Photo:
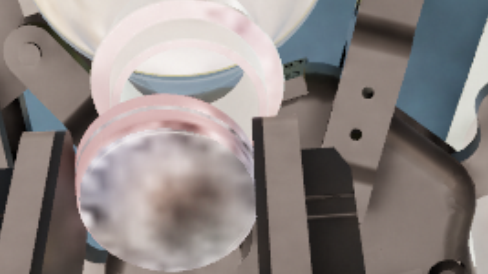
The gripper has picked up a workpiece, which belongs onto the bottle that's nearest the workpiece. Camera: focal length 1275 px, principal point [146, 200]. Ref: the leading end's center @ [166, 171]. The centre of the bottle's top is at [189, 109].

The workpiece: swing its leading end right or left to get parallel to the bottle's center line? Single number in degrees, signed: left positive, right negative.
1
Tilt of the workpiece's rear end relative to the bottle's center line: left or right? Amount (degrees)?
left, 1 degree
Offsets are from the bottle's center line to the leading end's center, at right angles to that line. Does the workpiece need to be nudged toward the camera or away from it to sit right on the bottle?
Toward it
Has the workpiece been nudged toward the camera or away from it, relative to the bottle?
Away from it
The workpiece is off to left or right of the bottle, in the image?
Left
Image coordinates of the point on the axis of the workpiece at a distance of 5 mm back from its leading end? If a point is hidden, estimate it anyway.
[164, 190]
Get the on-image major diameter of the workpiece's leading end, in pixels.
183 px
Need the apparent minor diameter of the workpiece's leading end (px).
149 px
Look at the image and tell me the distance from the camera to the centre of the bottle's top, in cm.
20.0 cm
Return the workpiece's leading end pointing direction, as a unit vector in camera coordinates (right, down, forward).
[0.06, -0.59, 0.80]
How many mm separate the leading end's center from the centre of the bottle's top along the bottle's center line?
7 mm
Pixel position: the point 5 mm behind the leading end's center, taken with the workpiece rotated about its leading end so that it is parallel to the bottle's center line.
[165, 190]
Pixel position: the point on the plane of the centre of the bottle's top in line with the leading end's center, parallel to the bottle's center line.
[167, 145]
